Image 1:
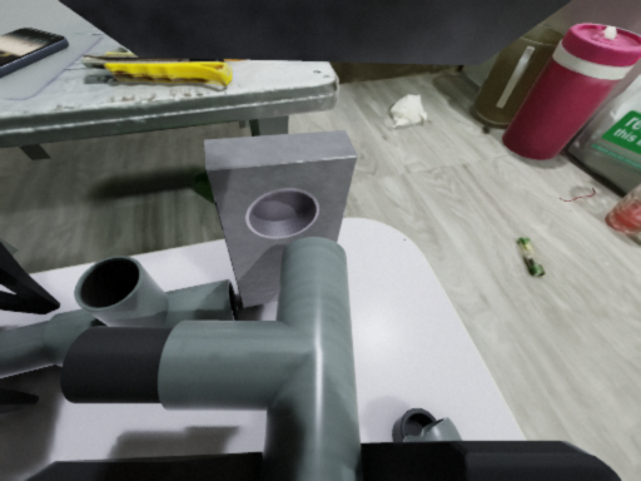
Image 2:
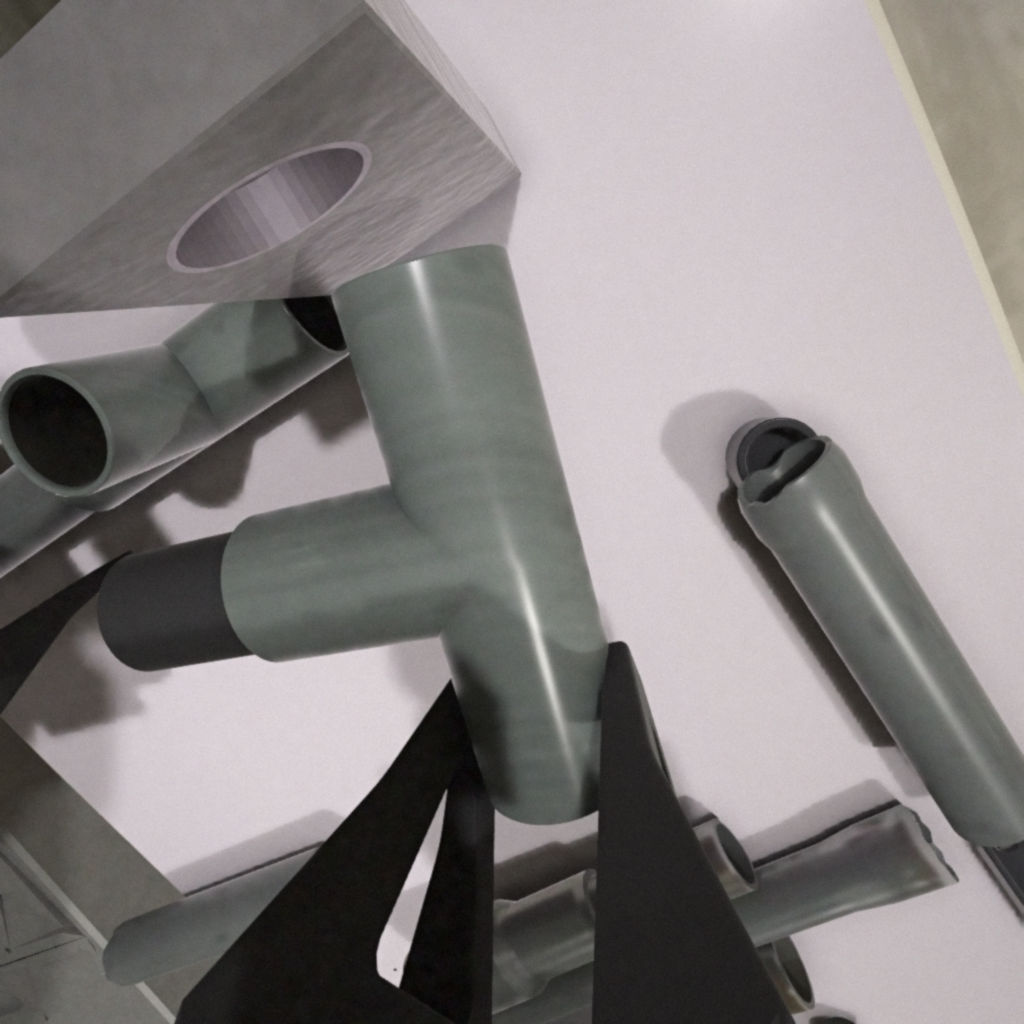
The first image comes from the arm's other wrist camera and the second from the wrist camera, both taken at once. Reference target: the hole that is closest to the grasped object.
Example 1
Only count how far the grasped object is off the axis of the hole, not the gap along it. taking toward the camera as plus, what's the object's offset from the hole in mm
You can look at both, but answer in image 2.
-9.9 mm

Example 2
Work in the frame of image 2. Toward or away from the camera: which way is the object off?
Away from the camera

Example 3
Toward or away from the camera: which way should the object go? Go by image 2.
Toward the camera

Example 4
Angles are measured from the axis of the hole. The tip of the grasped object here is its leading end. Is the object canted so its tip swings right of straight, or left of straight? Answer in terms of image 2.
Right

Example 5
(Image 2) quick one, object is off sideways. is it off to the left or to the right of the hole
to the right
